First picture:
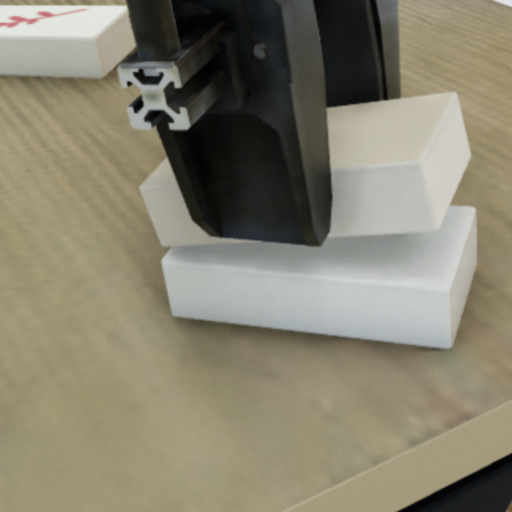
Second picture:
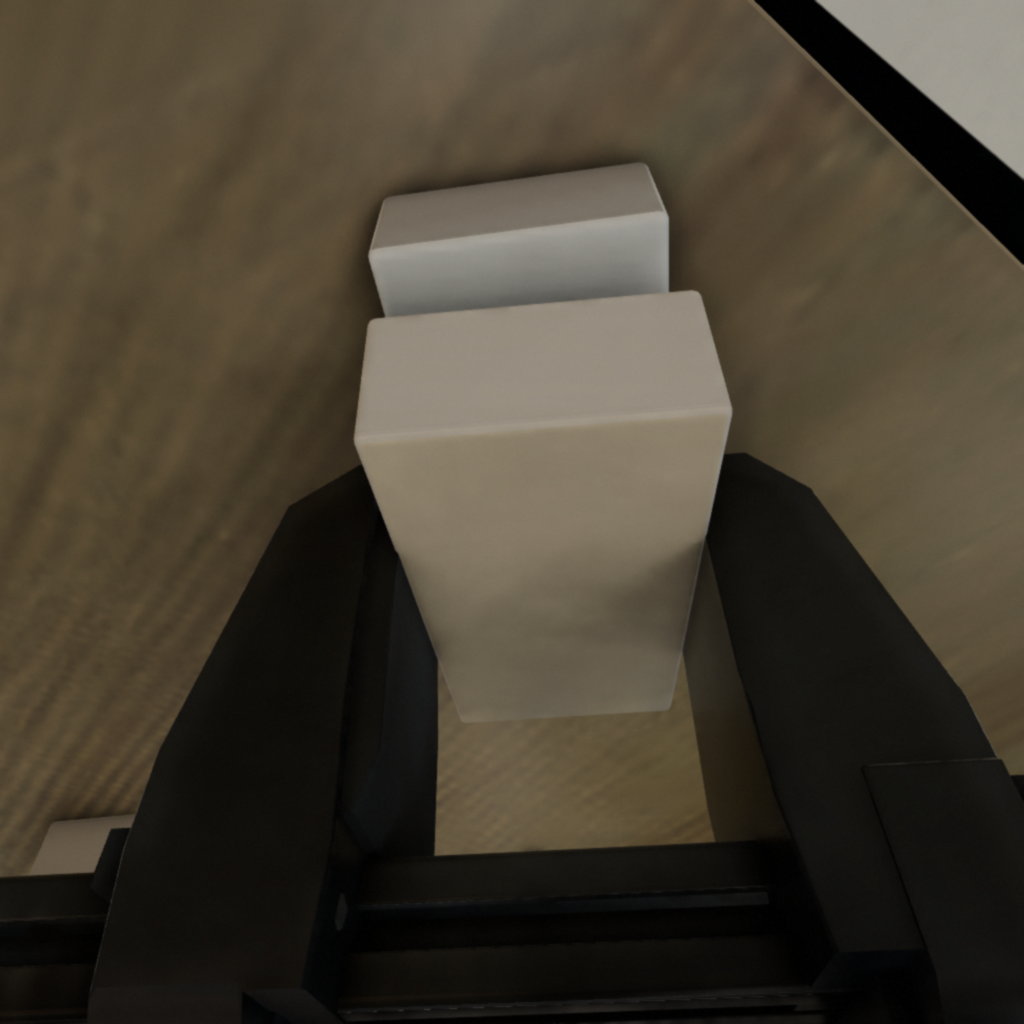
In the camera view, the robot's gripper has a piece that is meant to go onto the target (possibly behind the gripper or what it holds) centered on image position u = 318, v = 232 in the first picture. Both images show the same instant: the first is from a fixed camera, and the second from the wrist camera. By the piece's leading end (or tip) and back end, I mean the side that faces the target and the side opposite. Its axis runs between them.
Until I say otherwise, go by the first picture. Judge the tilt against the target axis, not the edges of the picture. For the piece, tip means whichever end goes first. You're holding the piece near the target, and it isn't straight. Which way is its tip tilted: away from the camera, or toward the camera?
toward
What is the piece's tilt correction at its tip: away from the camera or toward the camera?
The tip needs 4° away from the camera.
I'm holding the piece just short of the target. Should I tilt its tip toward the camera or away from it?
Away from the camera.
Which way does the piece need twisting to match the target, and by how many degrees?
Counterclockwise, 3°
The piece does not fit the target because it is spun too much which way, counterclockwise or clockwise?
clockwise
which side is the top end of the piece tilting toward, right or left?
left
